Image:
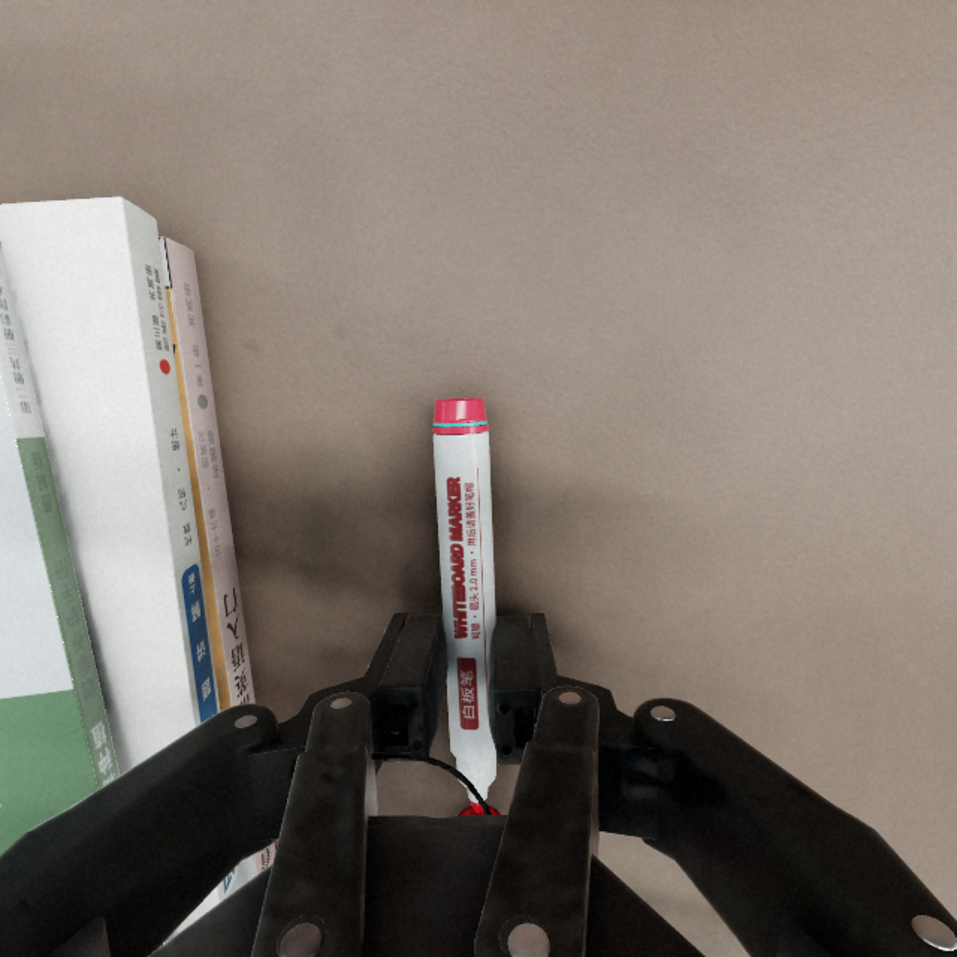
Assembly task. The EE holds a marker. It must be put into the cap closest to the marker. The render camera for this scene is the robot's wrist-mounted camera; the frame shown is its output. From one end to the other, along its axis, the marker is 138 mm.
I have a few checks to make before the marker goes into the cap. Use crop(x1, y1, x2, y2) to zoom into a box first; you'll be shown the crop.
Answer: crop(410, 740, 560, 890)
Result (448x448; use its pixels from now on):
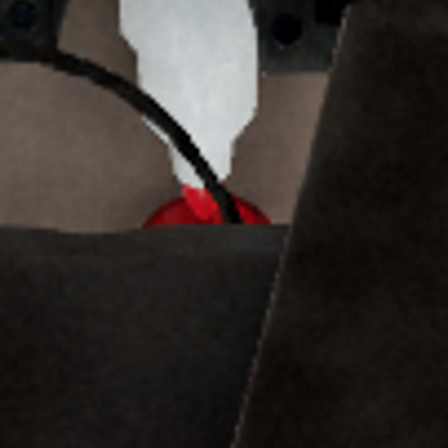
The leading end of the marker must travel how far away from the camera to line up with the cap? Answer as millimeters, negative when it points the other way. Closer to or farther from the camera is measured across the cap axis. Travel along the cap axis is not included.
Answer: -1.6
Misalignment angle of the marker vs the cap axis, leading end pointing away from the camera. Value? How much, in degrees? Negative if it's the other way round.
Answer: 1
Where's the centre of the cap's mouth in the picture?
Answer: (205, 244)
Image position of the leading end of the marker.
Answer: (204, 213)
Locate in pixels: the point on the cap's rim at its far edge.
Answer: (203, 198)
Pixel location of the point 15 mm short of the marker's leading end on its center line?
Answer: (198, 94)
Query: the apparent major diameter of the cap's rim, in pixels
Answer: 123
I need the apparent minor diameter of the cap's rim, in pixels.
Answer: 94
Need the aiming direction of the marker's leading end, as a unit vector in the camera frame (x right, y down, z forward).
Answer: [0.04, 0.98, 0.17]
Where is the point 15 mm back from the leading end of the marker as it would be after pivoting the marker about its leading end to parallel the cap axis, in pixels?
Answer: (198, 92)
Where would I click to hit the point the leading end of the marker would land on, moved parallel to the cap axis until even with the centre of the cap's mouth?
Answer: (205, 233)
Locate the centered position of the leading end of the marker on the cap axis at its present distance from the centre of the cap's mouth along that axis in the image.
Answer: (205, 224)
